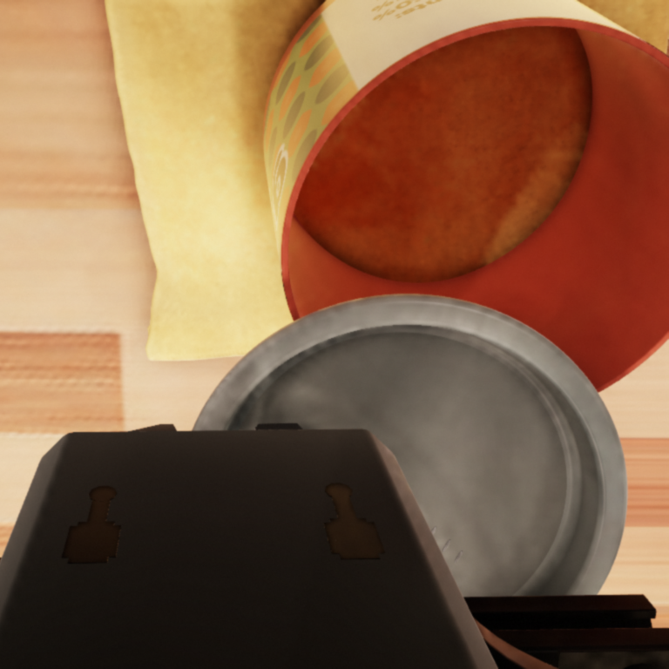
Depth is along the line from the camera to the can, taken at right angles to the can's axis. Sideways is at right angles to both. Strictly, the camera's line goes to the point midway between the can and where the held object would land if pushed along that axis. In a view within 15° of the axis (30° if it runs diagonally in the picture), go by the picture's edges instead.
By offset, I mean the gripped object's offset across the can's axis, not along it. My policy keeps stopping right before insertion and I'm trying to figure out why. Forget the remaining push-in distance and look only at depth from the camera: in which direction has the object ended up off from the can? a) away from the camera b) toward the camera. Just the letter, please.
a
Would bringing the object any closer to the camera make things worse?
No
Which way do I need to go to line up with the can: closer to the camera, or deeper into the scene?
Closer to the camera.
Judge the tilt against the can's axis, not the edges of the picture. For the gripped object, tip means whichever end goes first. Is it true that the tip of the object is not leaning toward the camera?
Yes
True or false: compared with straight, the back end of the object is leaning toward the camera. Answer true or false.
true
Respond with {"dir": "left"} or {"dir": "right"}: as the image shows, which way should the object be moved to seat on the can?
{"dir": "right"}
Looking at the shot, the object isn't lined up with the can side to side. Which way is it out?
Left
